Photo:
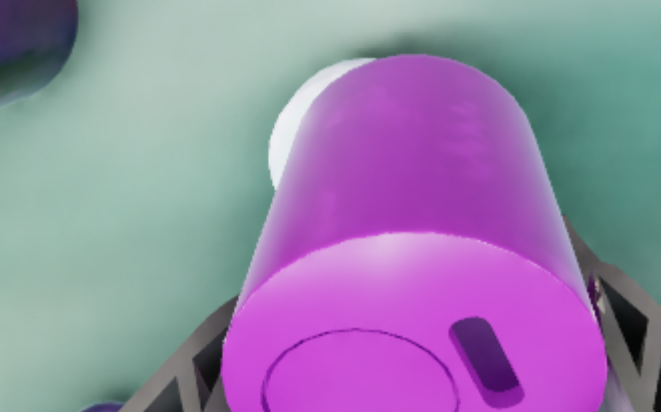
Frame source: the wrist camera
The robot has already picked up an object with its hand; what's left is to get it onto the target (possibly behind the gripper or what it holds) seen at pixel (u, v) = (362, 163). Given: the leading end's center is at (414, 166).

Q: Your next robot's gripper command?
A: Tilt the object's rear end 3.0° to the left and 11.0° nearer to the camera, pivoting on its leading end. Move the object 6.0 mm to the left and 2.5 mm further from the camera. Then push it straight on.

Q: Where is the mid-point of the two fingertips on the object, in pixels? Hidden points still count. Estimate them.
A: (411, 190)

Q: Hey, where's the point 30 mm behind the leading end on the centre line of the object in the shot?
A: (413, 387)

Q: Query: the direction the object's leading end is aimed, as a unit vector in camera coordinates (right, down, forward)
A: [0.01, -0.43, 0.90]

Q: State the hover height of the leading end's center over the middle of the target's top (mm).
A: 4.6 mm

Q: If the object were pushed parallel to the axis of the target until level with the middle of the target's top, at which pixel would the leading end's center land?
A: (415, 153)
